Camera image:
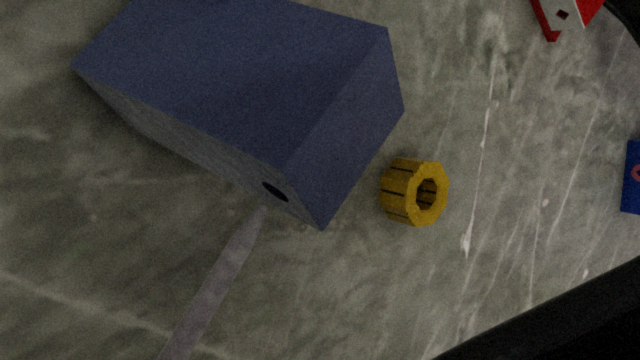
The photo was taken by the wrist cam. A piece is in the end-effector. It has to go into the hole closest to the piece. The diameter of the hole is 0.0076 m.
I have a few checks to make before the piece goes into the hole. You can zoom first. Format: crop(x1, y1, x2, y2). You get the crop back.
crop(170, 140, 350, 320)
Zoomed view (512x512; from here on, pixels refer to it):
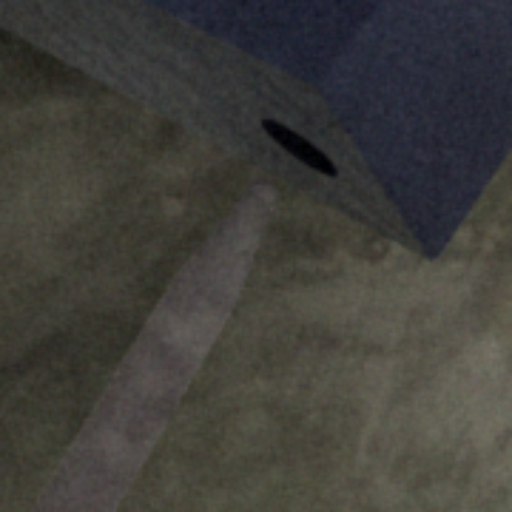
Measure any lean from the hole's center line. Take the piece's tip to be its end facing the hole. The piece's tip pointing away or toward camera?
away
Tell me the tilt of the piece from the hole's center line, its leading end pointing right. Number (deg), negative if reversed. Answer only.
-5
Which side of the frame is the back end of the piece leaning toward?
Right
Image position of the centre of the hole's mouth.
(299, 148)
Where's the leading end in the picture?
(269, 183)
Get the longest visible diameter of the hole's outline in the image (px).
94 px
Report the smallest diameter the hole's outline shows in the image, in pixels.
21 px
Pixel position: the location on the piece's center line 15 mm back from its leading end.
(174, 341)
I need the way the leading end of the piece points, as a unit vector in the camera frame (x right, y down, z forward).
[0.41, -0.75, 0.52]
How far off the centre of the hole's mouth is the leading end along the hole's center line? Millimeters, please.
4.1 mm
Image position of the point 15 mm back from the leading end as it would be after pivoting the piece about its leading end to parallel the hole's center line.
(154, 339)
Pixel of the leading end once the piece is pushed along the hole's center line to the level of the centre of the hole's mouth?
(299, 142)
